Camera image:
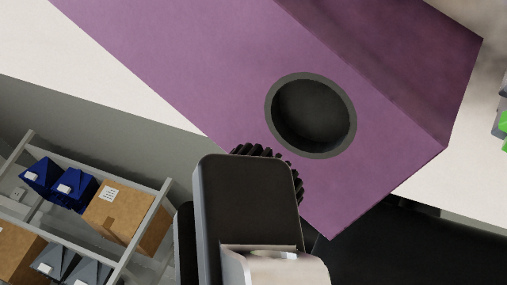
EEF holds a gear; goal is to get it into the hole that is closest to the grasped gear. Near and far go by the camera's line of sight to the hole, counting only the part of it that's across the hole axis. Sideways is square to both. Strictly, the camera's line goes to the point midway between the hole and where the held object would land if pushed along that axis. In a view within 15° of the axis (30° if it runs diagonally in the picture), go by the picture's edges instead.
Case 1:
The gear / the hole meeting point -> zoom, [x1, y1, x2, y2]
[200, 10, 420, 230]
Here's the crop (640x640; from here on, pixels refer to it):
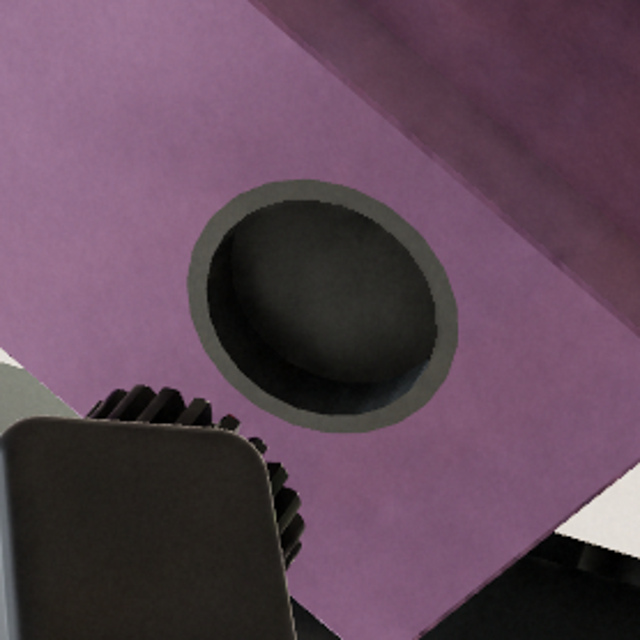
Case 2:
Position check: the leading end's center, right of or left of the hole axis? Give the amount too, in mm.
Left, 0.2 mm
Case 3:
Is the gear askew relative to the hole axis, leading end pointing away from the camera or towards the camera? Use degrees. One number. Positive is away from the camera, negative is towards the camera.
-12.8
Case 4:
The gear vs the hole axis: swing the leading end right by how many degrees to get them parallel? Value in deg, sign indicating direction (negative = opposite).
-1.4
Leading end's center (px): (194, 481)
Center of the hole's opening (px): (318, 311)
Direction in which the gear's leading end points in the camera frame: [0.50, -0.61, 0.62]
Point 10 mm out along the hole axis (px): (285, 357)
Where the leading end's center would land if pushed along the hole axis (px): (316, 310)
